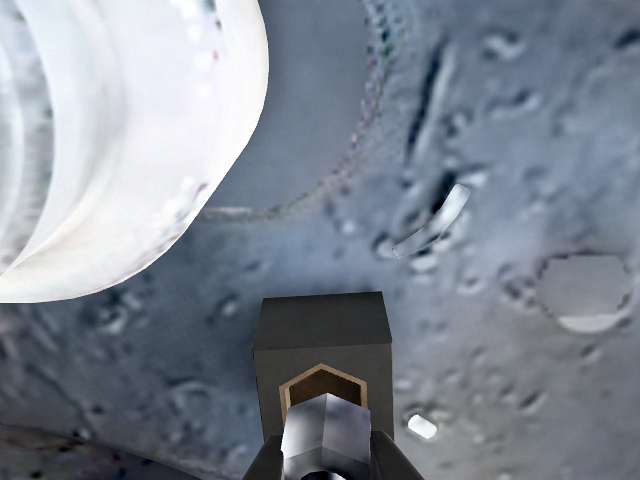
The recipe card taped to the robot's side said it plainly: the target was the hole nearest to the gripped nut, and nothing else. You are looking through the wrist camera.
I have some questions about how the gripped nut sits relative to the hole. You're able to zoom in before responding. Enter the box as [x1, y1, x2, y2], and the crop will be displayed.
[180, 200, 460, 480]
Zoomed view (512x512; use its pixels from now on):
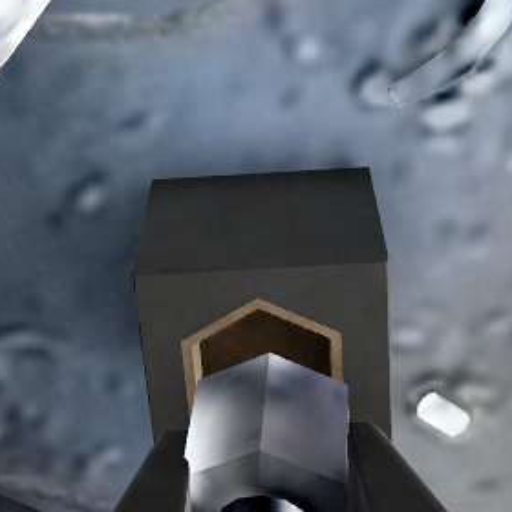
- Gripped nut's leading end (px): [274, 411]
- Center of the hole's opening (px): [263, 375]
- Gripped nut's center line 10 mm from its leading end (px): [266, 500]
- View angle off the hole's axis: 37°
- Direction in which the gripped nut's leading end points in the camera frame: [0.09, -0.55, 0.83]
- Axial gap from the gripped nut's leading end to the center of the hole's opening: 16 mm
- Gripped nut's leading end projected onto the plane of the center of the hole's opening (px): [272, 317]
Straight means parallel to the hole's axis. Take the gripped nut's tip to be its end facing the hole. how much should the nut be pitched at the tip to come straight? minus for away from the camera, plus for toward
-13°
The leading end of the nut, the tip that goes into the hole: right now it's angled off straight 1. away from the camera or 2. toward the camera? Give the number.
2
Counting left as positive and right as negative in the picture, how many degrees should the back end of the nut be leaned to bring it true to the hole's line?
-5°
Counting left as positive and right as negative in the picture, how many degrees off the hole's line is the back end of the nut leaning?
5°
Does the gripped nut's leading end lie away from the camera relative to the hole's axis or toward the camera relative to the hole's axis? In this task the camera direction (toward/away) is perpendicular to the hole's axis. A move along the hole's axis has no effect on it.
Toward
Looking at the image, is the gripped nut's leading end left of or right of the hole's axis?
Right
